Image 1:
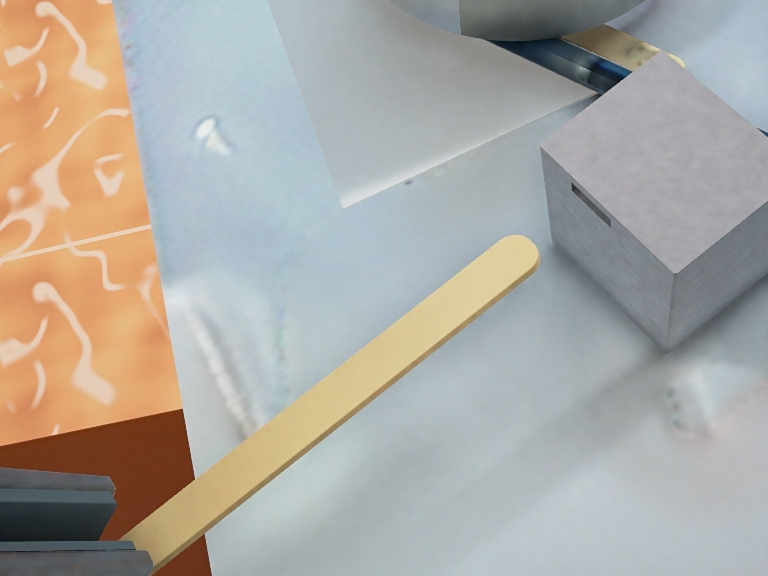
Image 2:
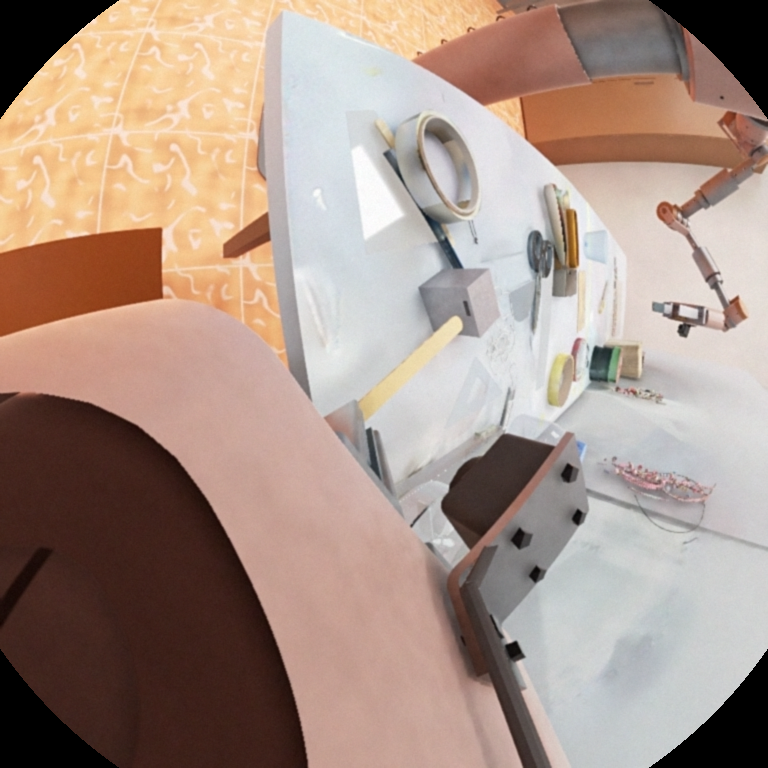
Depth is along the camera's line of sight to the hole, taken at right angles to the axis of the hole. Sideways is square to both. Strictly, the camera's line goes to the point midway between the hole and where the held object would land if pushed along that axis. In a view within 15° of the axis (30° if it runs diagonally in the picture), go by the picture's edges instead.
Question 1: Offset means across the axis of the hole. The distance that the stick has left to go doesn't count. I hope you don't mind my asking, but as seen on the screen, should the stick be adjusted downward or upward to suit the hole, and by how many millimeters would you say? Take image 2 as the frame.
Upward, 2.4 mm

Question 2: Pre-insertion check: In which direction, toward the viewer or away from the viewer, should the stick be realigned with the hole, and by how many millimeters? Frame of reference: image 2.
Away from the viewer, 2.4 mm

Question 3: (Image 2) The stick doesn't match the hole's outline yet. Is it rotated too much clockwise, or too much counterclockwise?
It's rotated too much counterclockwise.
